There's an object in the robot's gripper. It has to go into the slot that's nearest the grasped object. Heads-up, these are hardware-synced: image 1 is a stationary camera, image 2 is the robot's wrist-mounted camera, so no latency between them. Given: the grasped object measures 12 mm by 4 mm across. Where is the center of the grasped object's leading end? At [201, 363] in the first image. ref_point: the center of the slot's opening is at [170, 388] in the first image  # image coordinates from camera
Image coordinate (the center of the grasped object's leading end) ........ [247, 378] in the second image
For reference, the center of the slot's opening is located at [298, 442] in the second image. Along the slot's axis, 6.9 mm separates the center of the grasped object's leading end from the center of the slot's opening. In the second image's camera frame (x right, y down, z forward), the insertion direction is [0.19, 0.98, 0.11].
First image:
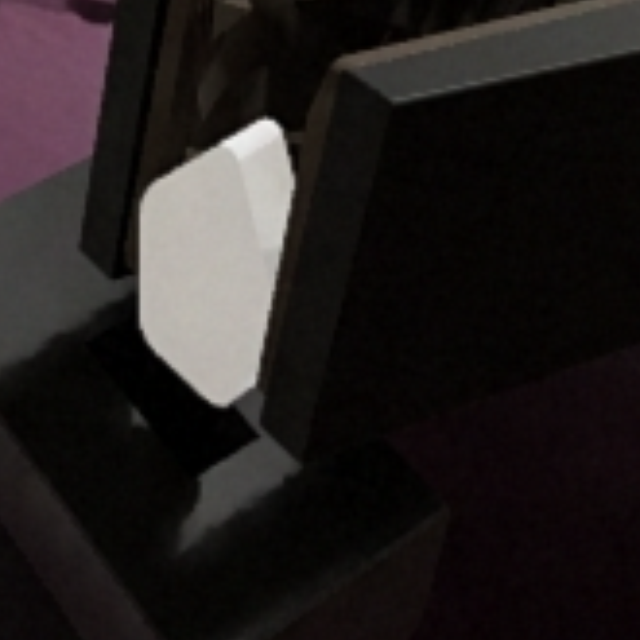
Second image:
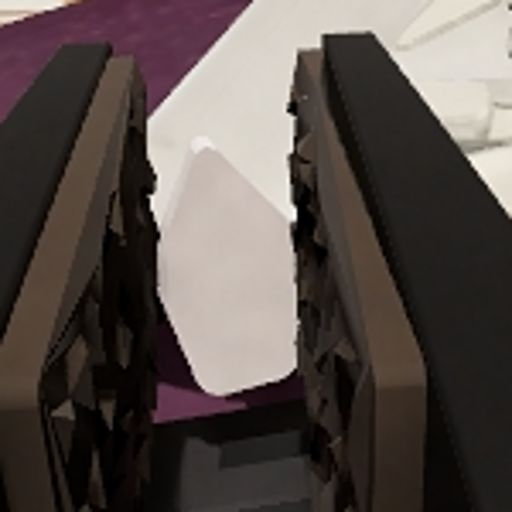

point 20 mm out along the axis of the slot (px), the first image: [175, 213]
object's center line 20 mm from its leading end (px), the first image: [244, 148]
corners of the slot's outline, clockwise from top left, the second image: [221, 443], [372, 416], [380, 441], [218, 469]
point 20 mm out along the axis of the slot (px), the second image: [256, 224]
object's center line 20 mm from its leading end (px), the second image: [208, 157]
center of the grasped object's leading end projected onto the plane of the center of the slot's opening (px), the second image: [262, 450]
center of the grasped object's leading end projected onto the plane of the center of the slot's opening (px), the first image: [199, 418]
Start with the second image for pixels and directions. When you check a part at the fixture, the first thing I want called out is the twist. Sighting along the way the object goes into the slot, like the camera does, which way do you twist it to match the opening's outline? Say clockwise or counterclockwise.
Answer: clockwise
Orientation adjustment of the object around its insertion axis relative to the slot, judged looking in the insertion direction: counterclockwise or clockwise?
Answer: clockwise
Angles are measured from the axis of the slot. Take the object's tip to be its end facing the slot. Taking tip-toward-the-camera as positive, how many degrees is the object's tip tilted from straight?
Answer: -9 degrees
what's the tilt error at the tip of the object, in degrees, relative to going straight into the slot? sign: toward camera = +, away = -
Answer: -9°
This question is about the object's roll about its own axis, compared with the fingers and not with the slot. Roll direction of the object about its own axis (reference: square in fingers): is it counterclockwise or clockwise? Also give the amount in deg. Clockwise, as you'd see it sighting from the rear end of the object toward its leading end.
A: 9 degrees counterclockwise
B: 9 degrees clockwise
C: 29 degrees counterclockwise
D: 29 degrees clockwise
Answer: A
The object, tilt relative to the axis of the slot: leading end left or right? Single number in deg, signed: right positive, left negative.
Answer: -1
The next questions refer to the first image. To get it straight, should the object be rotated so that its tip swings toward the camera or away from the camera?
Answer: Away from the camera
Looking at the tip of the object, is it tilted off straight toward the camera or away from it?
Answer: Toward
